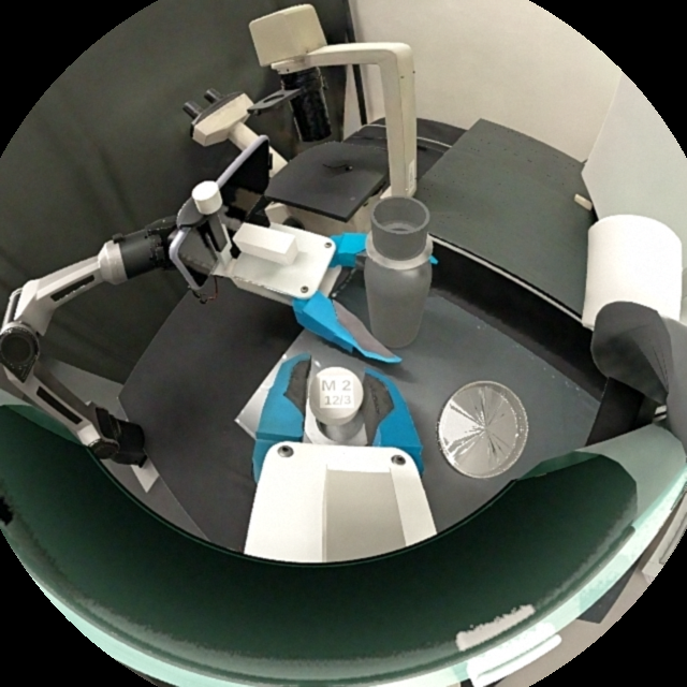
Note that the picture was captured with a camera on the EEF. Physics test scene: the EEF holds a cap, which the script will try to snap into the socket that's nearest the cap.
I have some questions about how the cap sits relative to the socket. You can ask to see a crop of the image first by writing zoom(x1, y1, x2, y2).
zoom(270, 320, 410, 460)
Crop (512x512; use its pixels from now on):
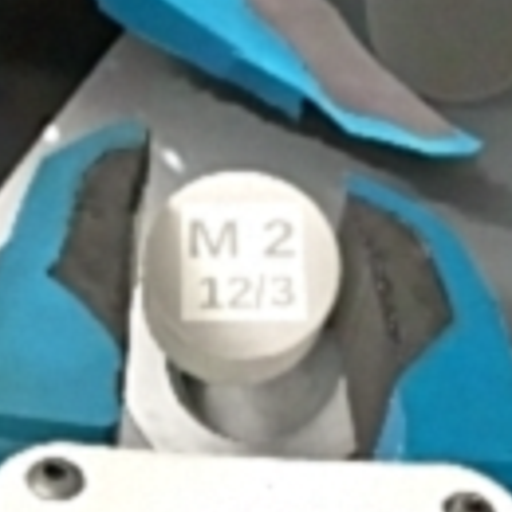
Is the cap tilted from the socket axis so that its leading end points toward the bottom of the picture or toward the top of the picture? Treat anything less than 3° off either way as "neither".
down
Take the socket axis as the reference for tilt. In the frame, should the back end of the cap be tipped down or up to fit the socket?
down
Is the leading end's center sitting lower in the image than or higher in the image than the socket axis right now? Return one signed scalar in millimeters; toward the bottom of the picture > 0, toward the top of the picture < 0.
-11.1
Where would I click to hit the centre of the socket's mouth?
(253, 352)
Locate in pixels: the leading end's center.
(234, 295)
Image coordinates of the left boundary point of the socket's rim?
(164, 352)
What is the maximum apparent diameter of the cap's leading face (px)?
185 px
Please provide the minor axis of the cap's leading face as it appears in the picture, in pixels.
176 px
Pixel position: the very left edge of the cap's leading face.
(141, 290)
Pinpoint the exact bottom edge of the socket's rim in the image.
(253, 442)
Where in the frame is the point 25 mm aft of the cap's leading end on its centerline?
(241, 264)
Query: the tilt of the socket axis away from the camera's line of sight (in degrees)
11°
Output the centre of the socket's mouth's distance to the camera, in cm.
23.9 cm
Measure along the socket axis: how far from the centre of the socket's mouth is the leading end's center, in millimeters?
Unclear when looking along the axis: probably 13 to 38 mm. A look from the side would help.
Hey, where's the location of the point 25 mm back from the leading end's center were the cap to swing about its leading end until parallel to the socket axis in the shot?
(211, 275)
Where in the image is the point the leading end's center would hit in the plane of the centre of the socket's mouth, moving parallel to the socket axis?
(248, 307)
